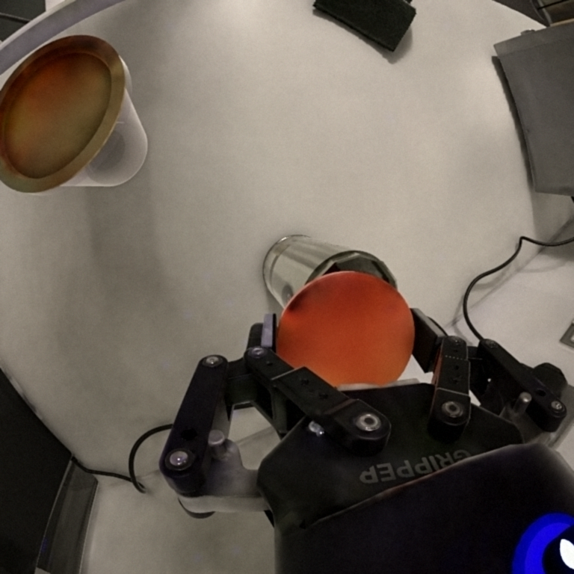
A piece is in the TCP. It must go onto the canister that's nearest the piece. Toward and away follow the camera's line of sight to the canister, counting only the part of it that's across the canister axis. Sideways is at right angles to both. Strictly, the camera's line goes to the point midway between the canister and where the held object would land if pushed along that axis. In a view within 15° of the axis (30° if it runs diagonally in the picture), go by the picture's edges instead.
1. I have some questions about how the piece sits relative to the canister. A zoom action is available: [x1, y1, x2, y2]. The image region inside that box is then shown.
[200, 200, 440, 440]
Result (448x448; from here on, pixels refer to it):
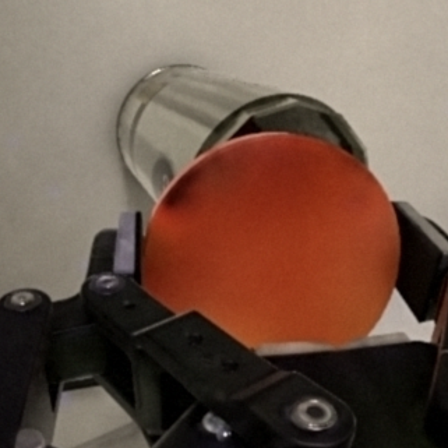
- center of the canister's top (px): (291, 201)
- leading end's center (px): (269, 260)
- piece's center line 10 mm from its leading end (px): (277, 271)
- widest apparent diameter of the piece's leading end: 251 px
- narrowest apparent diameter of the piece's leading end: 229 px
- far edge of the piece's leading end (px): (353, 325)
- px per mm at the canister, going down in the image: 2.9
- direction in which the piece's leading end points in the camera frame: [-0.02, -0.15, 0.99]
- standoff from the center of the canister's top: 24.5 mm
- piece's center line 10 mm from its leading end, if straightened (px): (285, 274)
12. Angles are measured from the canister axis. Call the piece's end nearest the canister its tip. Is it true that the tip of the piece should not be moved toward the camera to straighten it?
No
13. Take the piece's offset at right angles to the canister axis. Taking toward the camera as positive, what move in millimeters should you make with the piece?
-10.2 mm
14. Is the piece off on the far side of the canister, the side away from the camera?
No
